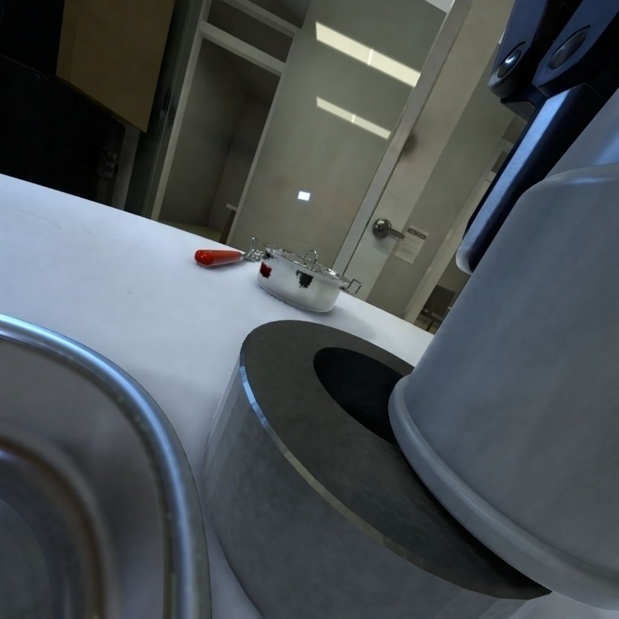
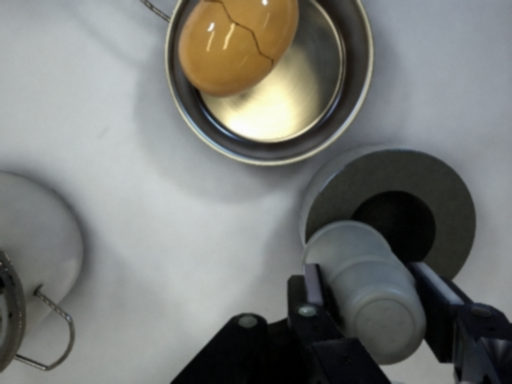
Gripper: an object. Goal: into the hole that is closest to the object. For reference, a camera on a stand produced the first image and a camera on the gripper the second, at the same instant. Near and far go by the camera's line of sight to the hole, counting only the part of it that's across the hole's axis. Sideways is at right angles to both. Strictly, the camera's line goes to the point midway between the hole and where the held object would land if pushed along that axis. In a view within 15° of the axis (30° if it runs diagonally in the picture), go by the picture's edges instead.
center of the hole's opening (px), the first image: (381, 389)
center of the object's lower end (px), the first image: (485, 456)
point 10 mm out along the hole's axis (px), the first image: (397, 362)
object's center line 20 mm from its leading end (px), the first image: (540, 387)
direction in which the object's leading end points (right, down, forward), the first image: [-0.28, 0.89, 0.35]
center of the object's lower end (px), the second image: (346, 263)
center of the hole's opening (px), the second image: (390, 234)
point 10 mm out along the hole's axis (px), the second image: (398, 241)
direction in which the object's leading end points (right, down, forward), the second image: [0.06, -0.11, 0.99]
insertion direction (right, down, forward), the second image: [-0.01, -0.24, 0.97]
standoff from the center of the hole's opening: 4.7 mm
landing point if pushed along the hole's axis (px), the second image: (343, 259)
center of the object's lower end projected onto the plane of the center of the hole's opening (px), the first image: (473, 471)
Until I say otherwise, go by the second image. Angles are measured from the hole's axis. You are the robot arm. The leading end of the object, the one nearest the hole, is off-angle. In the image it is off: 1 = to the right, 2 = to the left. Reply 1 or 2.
1
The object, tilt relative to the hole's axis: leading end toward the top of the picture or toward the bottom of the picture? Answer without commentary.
down
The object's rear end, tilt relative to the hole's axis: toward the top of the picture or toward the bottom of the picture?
up
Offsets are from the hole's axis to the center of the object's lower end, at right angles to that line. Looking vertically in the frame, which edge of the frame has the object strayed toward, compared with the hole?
The bottom edge
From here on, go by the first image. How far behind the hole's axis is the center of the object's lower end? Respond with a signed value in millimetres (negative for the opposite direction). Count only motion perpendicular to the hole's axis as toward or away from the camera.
-5.9
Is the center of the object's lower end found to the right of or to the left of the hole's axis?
right
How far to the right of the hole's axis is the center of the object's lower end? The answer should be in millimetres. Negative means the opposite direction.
27.0
